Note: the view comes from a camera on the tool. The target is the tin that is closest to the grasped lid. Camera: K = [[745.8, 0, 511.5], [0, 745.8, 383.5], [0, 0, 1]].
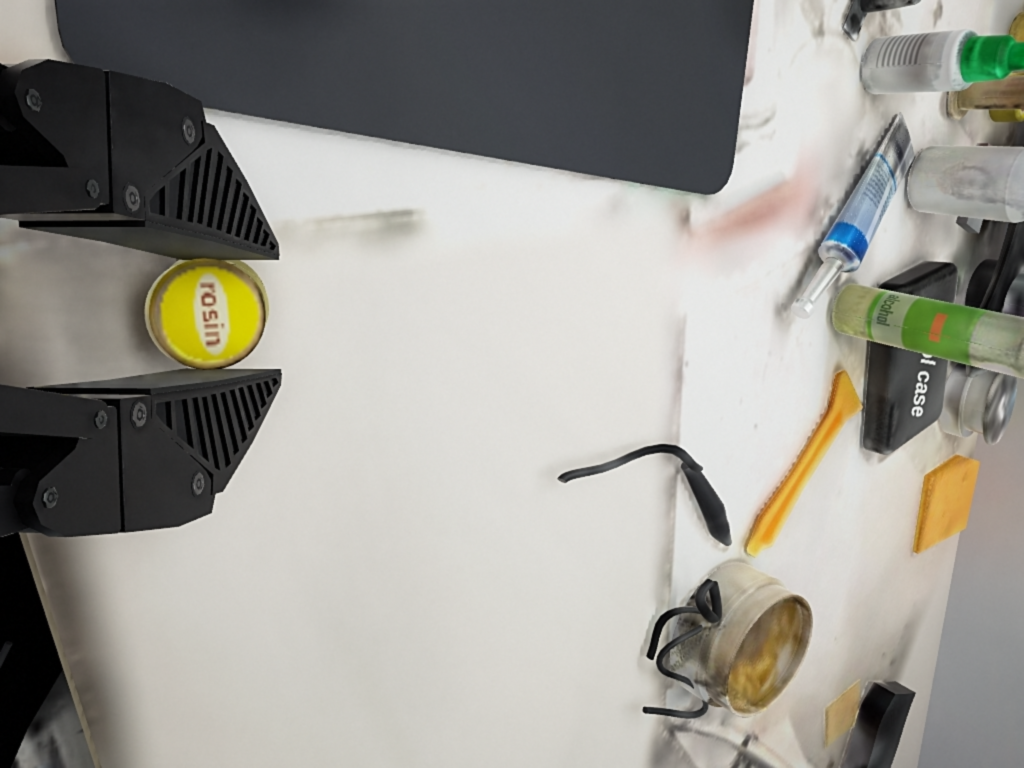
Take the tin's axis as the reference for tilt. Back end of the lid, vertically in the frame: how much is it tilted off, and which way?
11°, up
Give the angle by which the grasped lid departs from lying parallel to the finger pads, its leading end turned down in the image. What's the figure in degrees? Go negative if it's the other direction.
0
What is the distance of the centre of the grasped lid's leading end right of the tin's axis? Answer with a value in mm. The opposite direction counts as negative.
-6.2
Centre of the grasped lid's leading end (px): (204, 314)
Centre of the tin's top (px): (222, 309)
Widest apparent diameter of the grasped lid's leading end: 115 px
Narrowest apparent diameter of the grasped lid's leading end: 108 px
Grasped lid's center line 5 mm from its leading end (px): (208, 314)
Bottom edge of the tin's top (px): (228, 354)
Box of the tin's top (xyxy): [172, 262, 269, 355]
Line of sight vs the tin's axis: 18°
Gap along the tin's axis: 4.7 mm
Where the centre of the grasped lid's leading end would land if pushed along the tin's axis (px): (199, 311)
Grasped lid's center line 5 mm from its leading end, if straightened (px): (208, 318)
